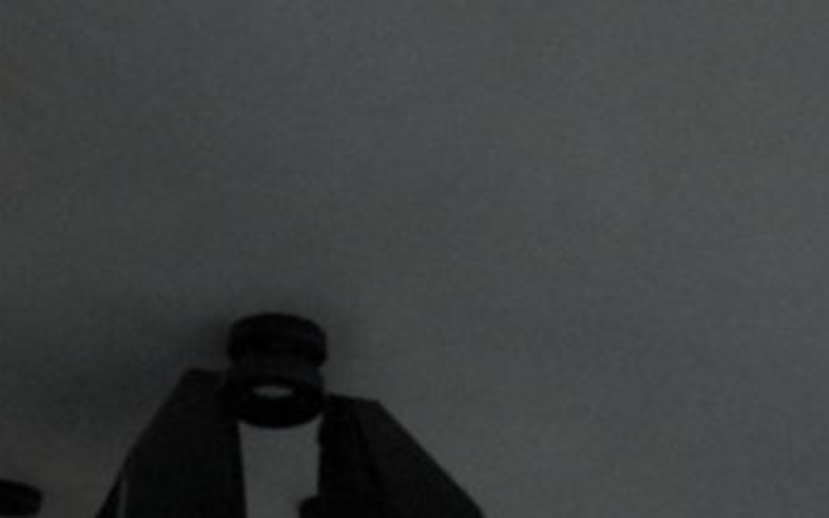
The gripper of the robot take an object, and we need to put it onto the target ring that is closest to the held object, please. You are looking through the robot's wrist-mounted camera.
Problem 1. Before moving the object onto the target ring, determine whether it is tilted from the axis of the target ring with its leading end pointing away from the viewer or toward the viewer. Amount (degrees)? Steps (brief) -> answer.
Leading end at (273, 381)
10 mm back along its center line: (270, 486)
If it were straight, that would be at (268, 492)
The difference has a component of 5.1 px toward the viewer
At about 4.28 px/mm, that's 5.1 / 4.28 = 1.2 mm
Its tail end leans asin(1.2 / 10) = 7° that way, so its leading end points away from the viewer
=> 7° away
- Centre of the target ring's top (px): (276, 356)
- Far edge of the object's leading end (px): (272, 409)
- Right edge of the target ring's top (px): (327, 359)
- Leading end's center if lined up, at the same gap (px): (274, 389)
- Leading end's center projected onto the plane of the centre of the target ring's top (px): (274, 348)
